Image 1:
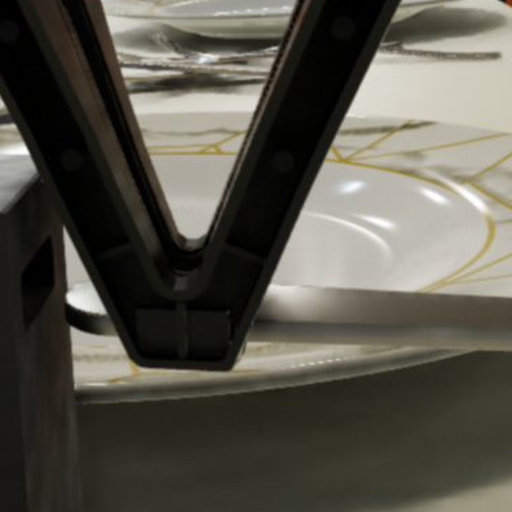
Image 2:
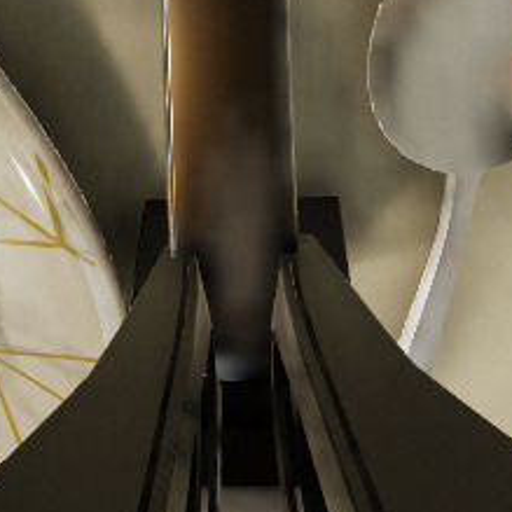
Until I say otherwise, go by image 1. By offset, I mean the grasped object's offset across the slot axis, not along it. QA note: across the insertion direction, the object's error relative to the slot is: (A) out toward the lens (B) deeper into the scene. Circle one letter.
B

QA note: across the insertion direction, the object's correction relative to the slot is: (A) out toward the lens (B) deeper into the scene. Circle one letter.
A

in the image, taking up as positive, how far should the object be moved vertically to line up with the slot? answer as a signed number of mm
+3 mm

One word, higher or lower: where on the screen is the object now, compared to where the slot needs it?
lower

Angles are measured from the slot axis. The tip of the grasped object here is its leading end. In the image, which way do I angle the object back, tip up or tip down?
Tip down

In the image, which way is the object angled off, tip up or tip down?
Tip up
